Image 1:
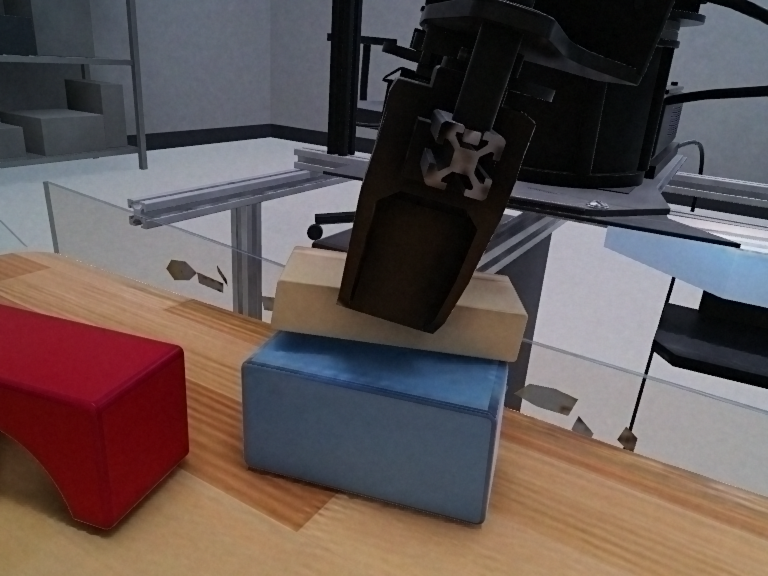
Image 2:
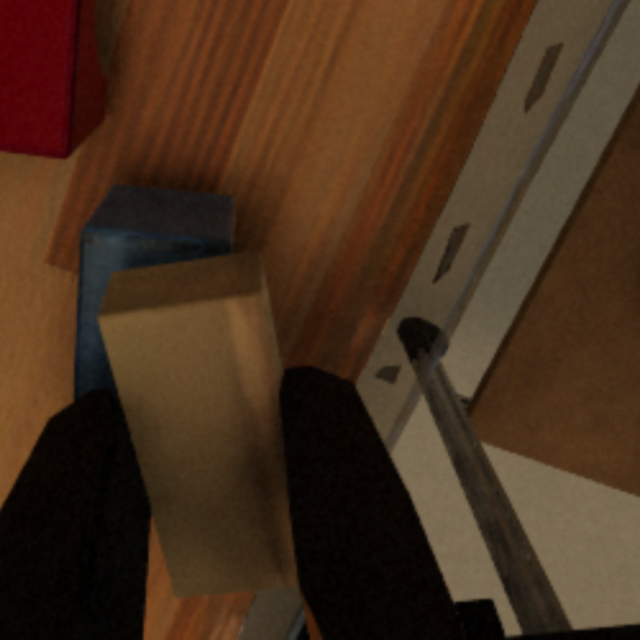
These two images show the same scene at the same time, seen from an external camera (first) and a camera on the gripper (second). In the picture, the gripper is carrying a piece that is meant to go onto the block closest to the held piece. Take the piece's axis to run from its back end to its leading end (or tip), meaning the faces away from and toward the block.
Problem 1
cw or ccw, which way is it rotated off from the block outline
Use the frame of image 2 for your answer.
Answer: ccw
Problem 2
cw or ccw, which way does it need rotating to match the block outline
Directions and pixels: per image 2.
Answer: cw
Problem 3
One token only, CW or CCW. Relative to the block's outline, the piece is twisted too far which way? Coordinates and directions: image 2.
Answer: CCW
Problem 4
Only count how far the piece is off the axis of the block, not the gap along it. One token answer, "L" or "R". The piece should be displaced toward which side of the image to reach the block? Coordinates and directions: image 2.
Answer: L
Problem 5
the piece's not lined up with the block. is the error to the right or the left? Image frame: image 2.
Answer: to the right
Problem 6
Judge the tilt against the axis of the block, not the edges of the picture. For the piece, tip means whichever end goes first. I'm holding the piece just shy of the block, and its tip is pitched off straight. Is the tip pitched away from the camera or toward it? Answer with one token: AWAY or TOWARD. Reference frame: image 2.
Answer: TOWARD
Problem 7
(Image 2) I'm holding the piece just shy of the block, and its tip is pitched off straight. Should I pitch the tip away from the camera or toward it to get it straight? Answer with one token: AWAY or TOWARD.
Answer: AWAY
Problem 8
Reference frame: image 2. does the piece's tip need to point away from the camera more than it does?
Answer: yes
